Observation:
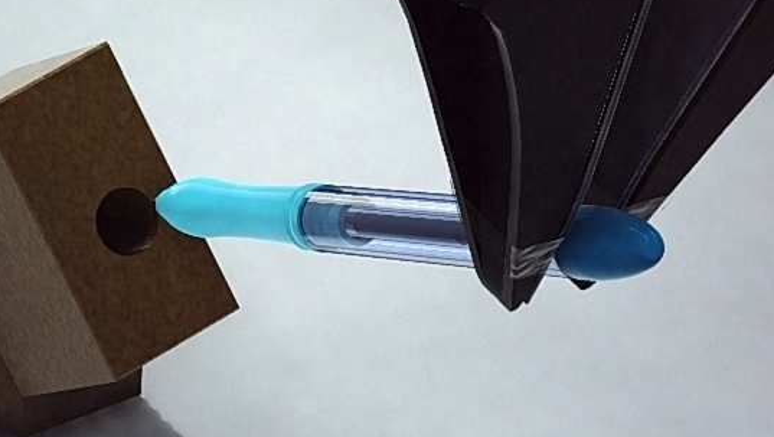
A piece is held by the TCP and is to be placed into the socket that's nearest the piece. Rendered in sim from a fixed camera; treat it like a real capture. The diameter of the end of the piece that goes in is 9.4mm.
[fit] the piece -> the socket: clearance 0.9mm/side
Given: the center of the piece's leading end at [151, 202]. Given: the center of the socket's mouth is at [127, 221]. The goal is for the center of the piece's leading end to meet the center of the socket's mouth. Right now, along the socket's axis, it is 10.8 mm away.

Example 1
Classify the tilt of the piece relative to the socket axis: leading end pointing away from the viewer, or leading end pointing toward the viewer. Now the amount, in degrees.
Toward, 0.6°
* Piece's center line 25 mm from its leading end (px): [228, 209]
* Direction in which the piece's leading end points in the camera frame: [-0.50, -0.04, 0.87]
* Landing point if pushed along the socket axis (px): [121, 209]
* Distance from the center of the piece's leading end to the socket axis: 2 mm
